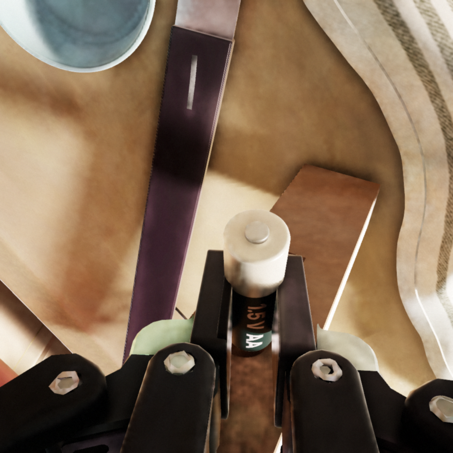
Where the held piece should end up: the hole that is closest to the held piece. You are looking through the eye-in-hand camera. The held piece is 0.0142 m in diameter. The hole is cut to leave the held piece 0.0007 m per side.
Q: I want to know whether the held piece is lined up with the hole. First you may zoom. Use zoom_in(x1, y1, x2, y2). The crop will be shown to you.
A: zoom_in(120, 140, 400, 420)
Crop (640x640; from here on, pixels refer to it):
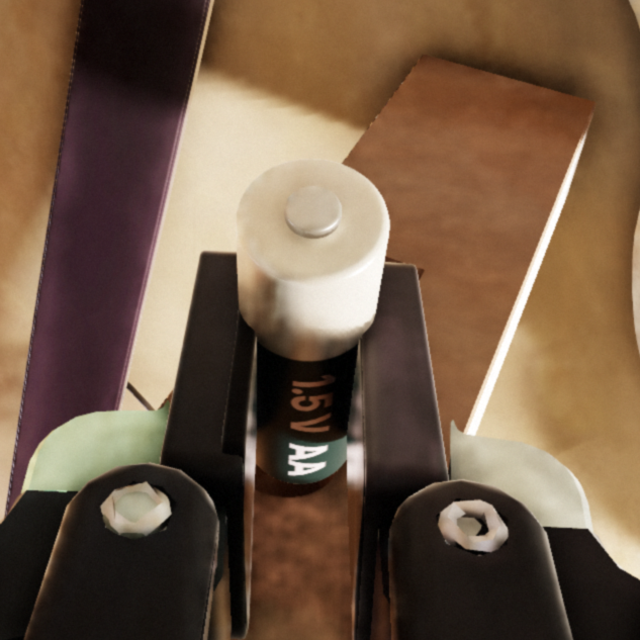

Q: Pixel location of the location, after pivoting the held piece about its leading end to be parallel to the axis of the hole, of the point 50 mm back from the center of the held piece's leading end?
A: (353, 100)

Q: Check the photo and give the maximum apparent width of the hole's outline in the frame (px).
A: 119 px

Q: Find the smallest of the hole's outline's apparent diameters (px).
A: 91 px

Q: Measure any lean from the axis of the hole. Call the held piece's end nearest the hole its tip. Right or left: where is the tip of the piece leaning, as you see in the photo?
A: right

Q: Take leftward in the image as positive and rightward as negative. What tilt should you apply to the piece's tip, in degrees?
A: 2°

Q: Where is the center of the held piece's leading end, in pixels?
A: (298, 434)

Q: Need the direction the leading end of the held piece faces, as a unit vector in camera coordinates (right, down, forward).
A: [0.02, 0.59, 0.81]

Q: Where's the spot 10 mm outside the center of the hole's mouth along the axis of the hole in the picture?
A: (290, 395)

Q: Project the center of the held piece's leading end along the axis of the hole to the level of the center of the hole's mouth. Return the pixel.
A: (295, 450)

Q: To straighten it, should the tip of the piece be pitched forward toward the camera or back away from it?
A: The tip should be pitched forward toward the camera.

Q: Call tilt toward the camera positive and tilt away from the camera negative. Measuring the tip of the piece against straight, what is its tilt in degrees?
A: -19°

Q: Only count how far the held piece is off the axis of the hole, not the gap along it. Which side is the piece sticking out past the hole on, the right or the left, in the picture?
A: right

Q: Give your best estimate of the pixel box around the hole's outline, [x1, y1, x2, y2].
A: [223, 404, 341, 497]

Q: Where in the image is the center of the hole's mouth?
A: (281, 448)
